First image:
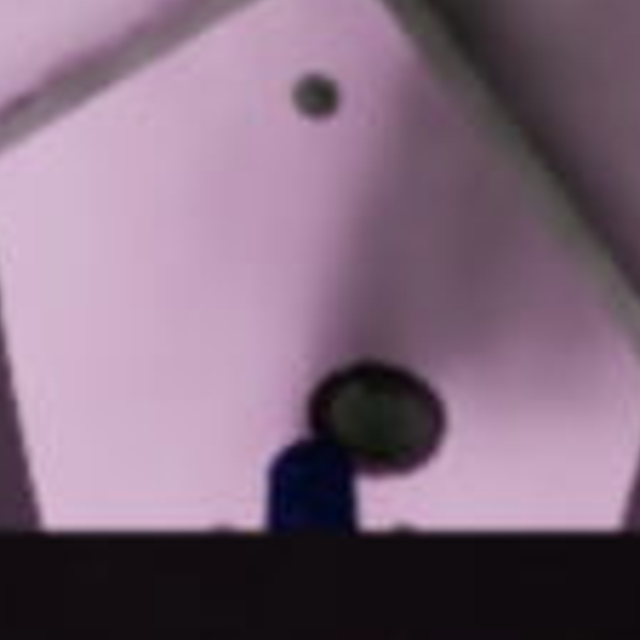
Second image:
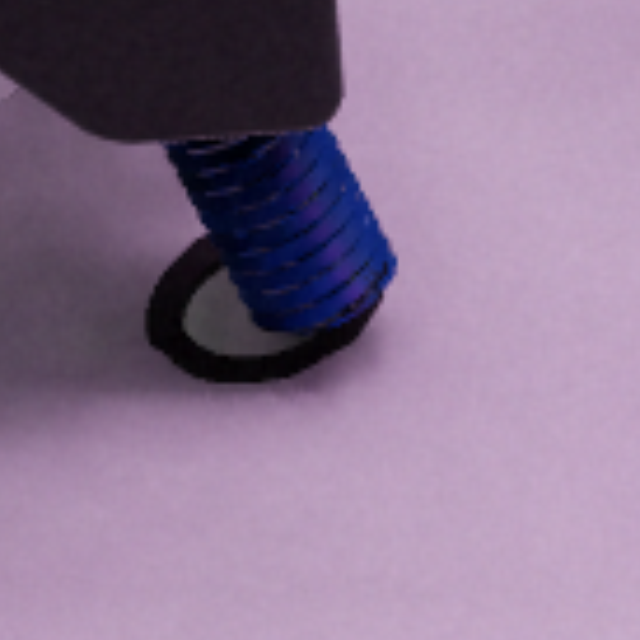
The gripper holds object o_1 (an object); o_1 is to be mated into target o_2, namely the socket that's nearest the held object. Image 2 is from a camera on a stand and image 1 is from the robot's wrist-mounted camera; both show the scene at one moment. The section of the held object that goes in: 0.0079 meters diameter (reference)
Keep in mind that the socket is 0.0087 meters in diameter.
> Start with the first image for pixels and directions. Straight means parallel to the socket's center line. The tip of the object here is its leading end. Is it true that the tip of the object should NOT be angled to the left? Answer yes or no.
yes
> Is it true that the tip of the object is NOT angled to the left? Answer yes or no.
no
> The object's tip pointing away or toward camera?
away
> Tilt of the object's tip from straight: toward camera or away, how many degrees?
Away, 12°
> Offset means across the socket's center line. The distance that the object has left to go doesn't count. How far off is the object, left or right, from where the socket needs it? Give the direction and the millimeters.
4.6 mm left
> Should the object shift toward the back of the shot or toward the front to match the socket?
Toward the front
